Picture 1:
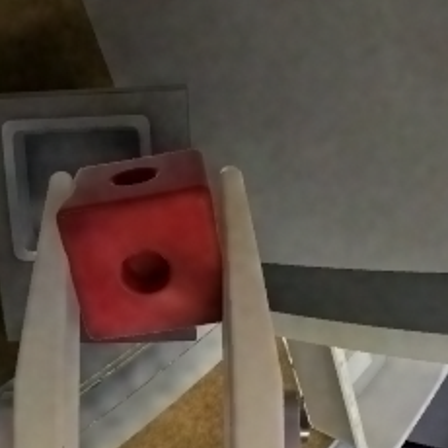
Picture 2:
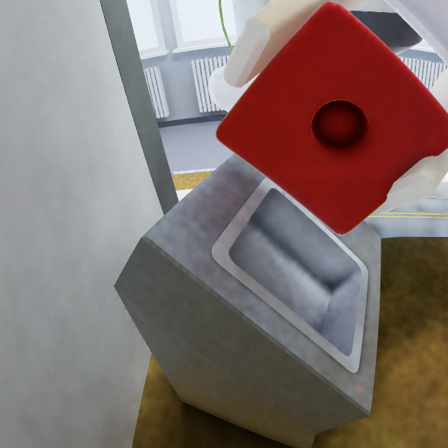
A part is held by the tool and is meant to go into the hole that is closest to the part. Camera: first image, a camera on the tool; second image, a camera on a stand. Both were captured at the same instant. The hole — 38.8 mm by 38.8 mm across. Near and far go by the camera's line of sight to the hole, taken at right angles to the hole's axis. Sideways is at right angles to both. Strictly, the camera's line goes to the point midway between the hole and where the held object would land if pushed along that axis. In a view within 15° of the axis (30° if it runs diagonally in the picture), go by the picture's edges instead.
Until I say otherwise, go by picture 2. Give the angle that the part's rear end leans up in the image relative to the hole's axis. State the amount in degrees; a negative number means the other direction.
1
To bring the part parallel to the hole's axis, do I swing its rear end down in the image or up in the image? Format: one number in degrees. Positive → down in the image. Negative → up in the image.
1
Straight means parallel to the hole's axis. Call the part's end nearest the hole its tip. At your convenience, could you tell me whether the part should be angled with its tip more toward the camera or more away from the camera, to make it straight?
Away
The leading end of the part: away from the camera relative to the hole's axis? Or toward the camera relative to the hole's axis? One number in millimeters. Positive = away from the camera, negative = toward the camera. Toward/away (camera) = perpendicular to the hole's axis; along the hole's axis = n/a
-1
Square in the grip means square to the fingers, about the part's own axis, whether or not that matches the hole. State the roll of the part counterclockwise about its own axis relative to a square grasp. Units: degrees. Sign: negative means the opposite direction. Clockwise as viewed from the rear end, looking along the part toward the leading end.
8
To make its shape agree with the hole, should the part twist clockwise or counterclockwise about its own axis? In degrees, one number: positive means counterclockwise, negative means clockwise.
-8
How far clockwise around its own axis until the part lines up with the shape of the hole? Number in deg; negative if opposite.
8
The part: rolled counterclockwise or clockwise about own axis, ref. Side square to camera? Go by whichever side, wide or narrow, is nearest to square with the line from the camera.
counterclockwise
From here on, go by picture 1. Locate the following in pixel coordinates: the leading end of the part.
(150, 214)
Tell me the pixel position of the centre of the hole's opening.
(78, 191)
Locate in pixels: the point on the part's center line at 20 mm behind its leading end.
(147, 245)
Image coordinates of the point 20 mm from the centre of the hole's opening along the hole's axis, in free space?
(67, 209)
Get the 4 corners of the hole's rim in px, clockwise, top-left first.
(11, 130), (138, 125), (145, 249), (23, 251)
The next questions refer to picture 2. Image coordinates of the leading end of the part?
(284, 162)
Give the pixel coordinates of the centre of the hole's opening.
(309, 262)
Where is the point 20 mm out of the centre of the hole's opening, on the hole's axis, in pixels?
(365, 217)
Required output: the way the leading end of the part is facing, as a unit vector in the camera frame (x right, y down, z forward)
[-0.59, 0.53, 0.61]
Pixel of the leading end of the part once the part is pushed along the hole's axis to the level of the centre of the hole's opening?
(249, 201)
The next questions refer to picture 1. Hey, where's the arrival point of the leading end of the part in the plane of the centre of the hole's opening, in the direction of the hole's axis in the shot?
(151, 200)
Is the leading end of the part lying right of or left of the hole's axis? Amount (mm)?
right, 22 mm
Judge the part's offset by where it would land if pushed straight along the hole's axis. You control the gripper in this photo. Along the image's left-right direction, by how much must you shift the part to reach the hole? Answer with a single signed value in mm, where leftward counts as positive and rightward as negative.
+22 mm
